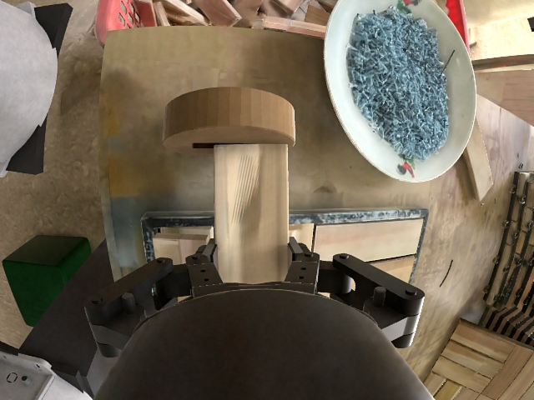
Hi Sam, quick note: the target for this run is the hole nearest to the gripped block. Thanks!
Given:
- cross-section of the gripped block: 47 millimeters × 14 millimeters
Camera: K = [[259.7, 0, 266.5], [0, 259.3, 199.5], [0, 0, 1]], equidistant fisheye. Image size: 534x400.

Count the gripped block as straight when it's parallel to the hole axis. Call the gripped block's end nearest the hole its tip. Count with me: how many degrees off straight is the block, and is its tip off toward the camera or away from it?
2 degrees, toward the camera.
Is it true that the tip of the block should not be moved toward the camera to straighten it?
Yes
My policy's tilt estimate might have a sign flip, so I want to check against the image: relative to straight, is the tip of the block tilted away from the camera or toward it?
The tip is tilted toward the camera.
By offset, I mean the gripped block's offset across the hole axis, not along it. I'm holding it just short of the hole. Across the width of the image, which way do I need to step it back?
To the left.
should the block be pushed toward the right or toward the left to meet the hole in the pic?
toward the left
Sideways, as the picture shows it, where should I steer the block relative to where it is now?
Further left
